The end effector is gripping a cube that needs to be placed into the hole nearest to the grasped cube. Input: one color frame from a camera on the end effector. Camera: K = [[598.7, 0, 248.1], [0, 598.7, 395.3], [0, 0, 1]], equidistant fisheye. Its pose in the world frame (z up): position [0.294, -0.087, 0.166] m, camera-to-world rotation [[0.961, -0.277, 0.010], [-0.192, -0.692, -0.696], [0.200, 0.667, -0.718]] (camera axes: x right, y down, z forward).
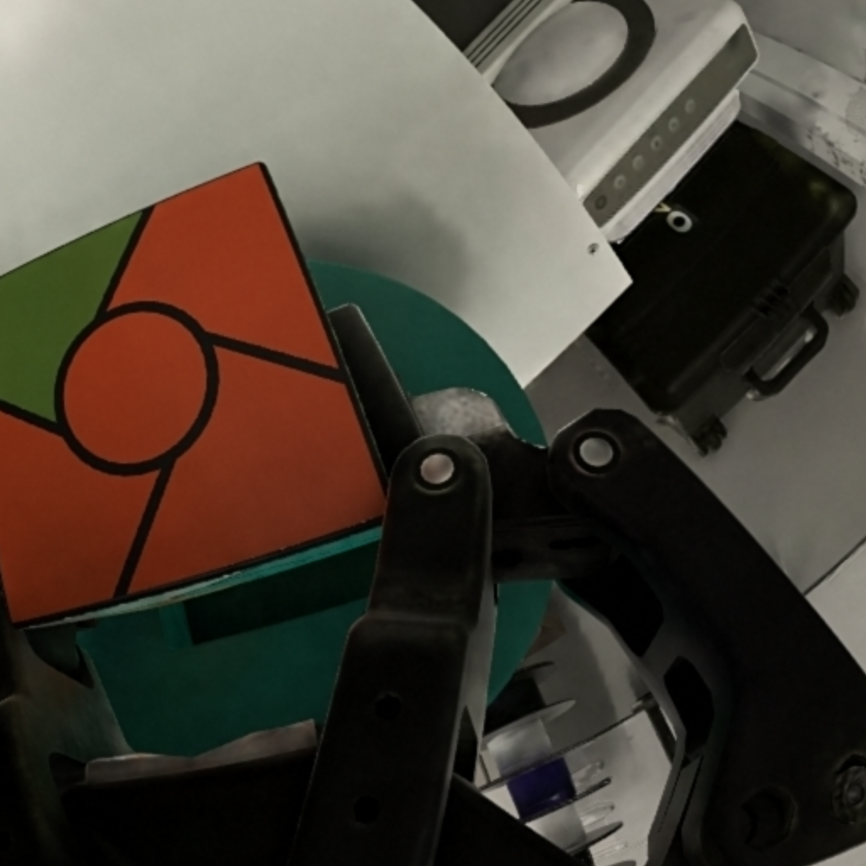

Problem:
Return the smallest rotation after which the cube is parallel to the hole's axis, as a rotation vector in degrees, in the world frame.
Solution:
[-10, 3, -9]
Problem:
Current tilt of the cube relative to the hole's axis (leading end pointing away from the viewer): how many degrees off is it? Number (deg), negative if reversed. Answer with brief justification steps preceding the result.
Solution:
Leading end at (235, 454)
50 mm back along its center line: (152, 399)
If it were straight, that would be at (190, 334)
The difference has a component of 43.5 px toward the viewer
At about 5.43 px/mm, that's 43.5 / 5.43 = 8.0 mm
Its back end leans asin(8.0 / 50) = 9° that way, so its leading end points away from the viewer
Answer: 9
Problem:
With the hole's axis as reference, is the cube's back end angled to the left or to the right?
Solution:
left
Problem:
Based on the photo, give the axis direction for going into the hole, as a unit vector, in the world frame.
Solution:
[0.00, -0.95, -0.30]
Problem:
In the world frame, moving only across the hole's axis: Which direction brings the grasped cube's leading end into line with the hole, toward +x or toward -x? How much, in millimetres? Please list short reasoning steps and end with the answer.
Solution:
Move to the right ≈ 3.4 mm, along [1.00, 0.02, -0.06]
Move away from the viewer ≈ -7.7 mm, along [-0.06, 0.30, -0.95]
x: 3.4 × 1.0 + -7.7 × -0.06 = 3.9 mm
Answer: +x, 3.9 mm
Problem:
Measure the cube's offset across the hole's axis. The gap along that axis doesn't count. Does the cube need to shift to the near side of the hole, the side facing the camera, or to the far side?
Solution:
near
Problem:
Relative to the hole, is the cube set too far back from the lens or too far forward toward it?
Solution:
Too far back from the lens, 7.7 mm.
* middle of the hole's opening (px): (264, 493)
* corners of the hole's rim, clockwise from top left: (122, 417), (347, 352), (430, 576), (167, 650)
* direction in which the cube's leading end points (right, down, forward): [0.23, 0.26, 0.94]
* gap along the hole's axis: 10.7 mm
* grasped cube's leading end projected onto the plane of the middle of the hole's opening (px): (241, 470)
